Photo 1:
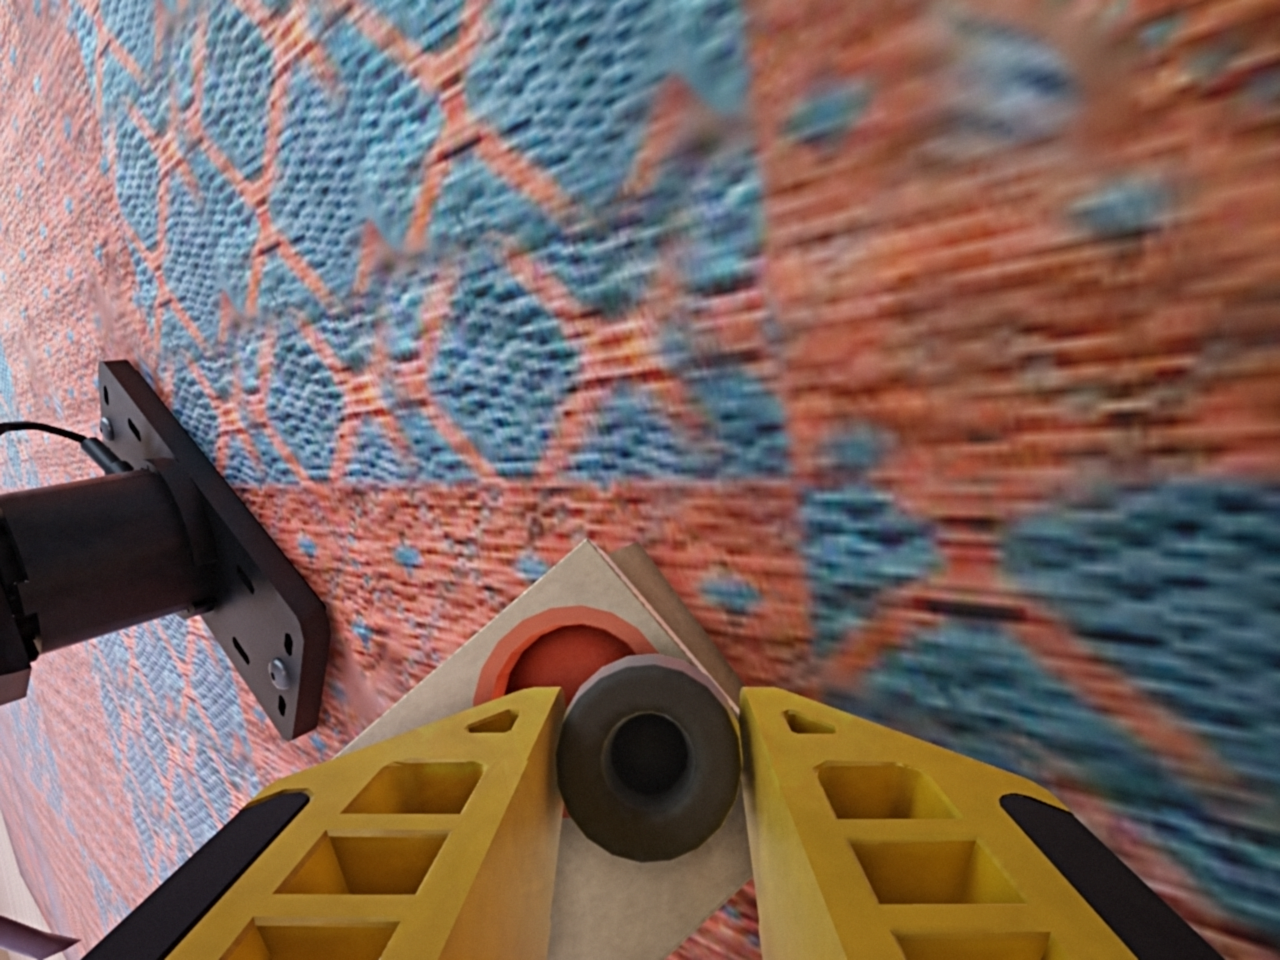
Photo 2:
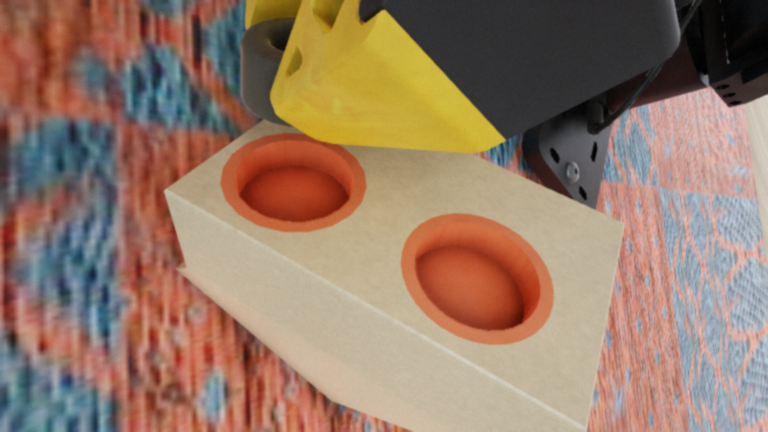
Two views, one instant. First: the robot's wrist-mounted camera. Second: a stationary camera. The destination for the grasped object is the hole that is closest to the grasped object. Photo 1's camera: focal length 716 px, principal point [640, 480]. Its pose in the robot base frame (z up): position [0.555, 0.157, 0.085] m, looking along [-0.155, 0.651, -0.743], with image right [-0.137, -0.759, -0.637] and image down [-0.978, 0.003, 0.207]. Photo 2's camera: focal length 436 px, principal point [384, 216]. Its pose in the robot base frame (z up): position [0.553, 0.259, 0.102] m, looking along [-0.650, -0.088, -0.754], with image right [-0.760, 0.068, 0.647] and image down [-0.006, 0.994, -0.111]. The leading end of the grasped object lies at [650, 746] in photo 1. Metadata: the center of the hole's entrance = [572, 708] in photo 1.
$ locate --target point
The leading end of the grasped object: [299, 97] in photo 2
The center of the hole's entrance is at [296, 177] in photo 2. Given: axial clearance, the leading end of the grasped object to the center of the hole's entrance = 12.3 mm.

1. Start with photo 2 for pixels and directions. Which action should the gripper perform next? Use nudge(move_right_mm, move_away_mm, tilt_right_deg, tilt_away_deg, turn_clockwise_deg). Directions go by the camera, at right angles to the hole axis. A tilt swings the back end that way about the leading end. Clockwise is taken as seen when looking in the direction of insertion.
nudge(-0.5, -13.6, 2, -2, 0)
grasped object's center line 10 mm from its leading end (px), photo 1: [648, 757]
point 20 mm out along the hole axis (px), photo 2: [297, 103]
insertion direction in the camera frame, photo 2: [-0.16, 0.66, 0.73]
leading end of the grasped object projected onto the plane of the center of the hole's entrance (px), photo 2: [298, 139]
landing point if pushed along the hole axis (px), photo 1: [654, 734]
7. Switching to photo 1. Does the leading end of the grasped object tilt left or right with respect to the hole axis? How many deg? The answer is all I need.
left, 2.2°
